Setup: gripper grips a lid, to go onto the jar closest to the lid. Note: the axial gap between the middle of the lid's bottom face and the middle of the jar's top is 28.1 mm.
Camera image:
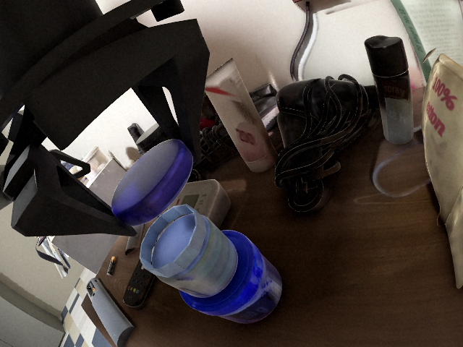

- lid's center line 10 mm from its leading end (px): [145, 176]
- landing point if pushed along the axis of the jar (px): [184, 214]
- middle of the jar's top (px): [165, 235]

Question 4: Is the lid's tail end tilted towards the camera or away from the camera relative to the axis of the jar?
towards

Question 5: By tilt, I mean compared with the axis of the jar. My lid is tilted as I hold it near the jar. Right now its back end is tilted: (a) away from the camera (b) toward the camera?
b
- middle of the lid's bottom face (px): [156, 187]
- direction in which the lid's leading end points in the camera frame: [0.48, 0.66, 0.58]

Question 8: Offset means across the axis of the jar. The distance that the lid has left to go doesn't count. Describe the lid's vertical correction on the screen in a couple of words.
Move it down

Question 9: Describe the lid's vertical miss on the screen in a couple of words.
Too far up
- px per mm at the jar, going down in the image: 1.4
